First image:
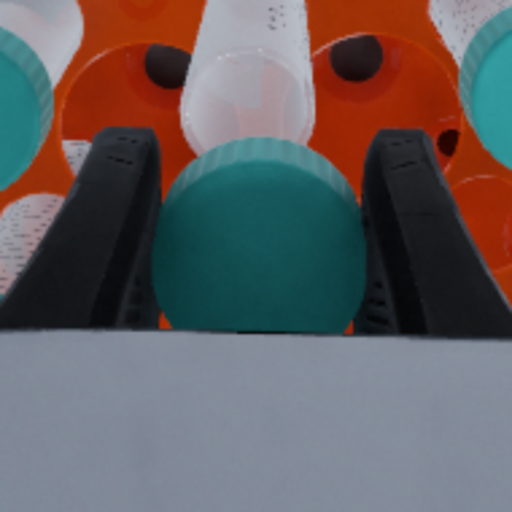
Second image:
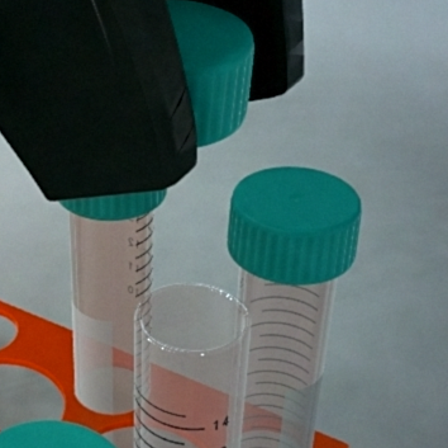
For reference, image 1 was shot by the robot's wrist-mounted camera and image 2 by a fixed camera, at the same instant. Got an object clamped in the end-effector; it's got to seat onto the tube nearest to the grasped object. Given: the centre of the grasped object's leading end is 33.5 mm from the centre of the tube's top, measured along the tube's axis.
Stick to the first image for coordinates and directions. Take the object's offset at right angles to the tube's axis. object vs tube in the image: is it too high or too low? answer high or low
low
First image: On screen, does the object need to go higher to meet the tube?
Yes
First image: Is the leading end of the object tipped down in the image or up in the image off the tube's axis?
Down
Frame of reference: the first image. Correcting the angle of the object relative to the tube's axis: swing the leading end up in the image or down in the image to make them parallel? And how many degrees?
Up, 3°
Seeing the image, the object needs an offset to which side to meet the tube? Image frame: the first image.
The left
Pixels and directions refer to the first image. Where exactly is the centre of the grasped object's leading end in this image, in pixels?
(260, 238)
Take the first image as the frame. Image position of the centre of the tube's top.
(247, 111)
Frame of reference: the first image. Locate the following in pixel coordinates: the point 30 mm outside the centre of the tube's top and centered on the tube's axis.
(241, 182)
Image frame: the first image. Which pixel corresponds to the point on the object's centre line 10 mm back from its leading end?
(259, 267)
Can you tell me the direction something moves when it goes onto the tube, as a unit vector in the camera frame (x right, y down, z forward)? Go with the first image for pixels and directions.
[0.00, -0.16, 0.99]
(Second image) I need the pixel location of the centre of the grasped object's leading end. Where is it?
(160, 107)
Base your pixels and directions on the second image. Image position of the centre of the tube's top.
(192, 317)
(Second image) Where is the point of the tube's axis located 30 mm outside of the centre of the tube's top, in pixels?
(201, 134)
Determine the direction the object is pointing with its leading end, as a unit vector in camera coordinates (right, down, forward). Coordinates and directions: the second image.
[0.03, 0.81, 0.58]
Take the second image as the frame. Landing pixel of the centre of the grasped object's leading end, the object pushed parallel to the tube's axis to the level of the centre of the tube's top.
(155, 312)
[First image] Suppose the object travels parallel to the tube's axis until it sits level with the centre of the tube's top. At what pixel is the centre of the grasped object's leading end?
(263, 150)
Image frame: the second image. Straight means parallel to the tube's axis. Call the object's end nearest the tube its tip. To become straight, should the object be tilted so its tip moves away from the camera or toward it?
It should be tilted so its tip moves toward the camera.
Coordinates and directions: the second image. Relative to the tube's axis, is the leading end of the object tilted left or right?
Left
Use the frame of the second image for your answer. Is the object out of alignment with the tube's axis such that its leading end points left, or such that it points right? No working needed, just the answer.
Left
